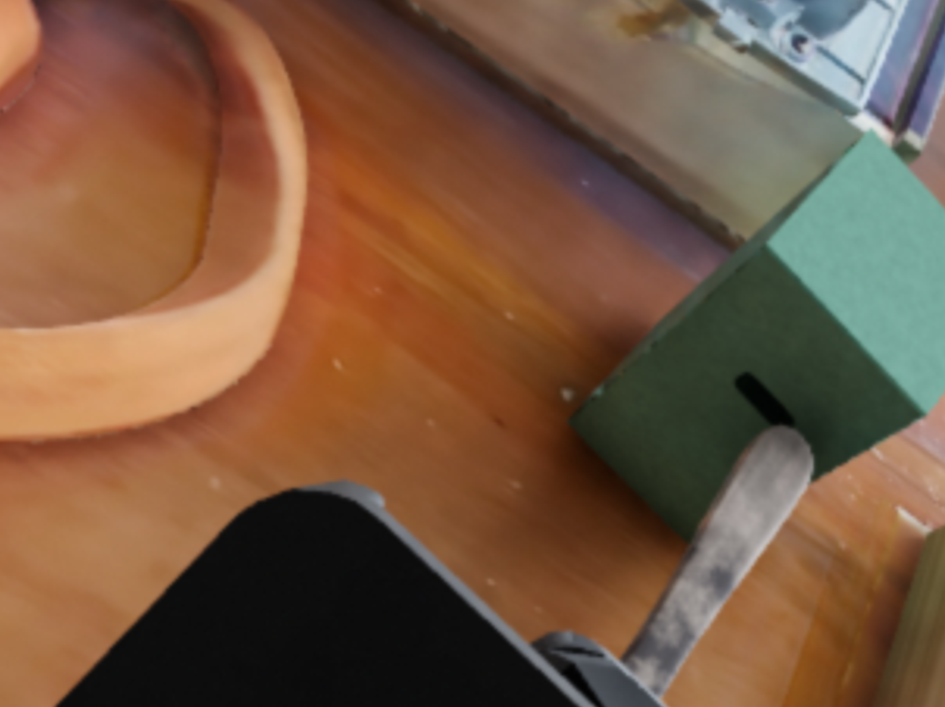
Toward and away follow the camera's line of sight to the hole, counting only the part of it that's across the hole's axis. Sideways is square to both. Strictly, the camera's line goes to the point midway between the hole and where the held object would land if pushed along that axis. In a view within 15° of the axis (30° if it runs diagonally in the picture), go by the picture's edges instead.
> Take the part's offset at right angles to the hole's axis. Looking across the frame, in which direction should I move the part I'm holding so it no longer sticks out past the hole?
To the left.
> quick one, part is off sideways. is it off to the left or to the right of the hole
to the right
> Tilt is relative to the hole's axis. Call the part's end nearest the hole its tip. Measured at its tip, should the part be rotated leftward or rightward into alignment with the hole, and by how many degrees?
Rightward, 3°
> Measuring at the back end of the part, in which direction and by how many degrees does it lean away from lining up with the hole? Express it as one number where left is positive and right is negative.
-3°
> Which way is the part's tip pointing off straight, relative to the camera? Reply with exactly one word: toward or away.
away
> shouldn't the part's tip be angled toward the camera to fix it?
yes
